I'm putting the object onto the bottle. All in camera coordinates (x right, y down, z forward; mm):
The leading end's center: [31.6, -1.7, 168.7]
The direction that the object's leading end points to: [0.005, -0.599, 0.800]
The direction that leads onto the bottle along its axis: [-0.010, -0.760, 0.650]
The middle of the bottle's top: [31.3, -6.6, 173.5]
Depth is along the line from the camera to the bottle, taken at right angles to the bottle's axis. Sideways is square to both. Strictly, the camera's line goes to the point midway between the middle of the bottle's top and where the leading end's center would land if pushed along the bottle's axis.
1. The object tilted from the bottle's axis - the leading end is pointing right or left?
Left
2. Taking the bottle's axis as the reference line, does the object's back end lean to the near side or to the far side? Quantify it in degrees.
Near side, 12°
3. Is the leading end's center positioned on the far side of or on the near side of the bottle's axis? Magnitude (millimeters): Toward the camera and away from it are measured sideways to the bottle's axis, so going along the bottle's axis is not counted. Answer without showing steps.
Near side, 0.4 mm
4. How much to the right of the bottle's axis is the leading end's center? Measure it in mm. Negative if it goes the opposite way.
0.3
